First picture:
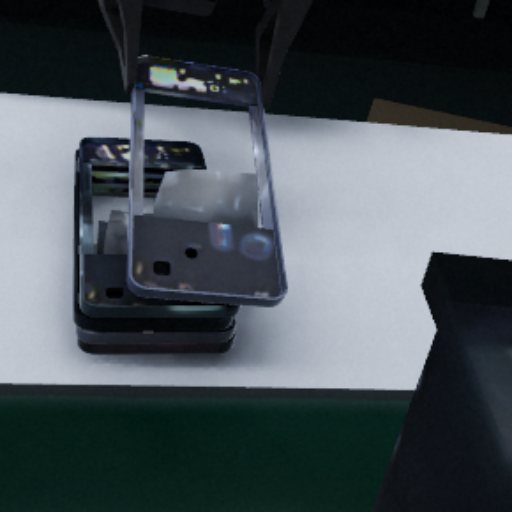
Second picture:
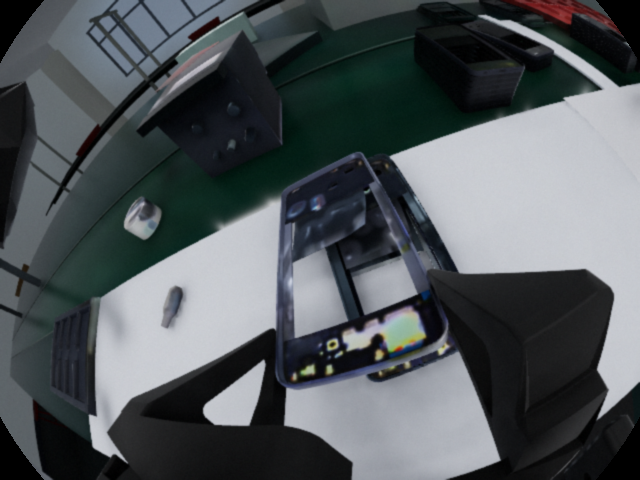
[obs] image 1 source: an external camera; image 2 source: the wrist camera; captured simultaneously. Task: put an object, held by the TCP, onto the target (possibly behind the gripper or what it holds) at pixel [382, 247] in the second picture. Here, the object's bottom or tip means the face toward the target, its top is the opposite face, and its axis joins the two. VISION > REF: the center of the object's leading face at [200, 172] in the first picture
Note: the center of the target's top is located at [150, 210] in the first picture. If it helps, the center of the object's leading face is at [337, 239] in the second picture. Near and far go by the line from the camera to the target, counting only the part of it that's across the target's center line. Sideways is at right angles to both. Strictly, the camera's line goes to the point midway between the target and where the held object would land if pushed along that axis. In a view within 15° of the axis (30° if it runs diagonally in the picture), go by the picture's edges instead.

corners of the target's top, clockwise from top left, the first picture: [78, 136], [200, 142], [246, 308], [79, 308]
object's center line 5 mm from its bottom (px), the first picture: [202, 166]
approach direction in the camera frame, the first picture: [-0.15, 0.86, 0.49]
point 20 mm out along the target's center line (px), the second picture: [378, 234]
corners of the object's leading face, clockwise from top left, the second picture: [285, 196], [363, 156], [456, 343], [284, 393]
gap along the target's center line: 27.9 mm
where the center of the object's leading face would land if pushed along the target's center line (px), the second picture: [349, 256]
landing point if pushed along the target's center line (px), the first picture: [194, 215]

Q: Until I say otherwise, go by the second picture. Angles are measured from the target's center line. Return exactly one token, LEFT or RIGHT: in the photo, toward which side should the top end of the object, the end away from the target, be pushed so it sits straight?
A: RIGHT

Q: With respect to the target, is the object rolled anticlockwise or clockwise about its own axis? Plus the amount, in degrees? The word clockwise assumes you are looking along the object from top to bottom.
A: clockwise, 2°

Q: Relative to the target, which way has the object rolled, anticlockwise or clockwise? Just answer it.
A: clockwise

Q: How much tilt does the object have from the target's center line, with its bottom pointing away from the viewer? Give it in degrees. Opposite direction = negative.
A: -18

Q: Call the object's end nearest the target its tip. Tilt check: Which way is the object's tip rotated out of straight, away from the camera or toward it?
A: The tip is rotated 18° toward the camera.

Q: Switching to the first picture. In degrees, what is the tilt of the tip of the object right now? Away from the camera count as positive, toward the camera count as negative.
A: +17°

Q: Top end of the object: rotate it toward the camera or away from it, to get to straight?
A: Away
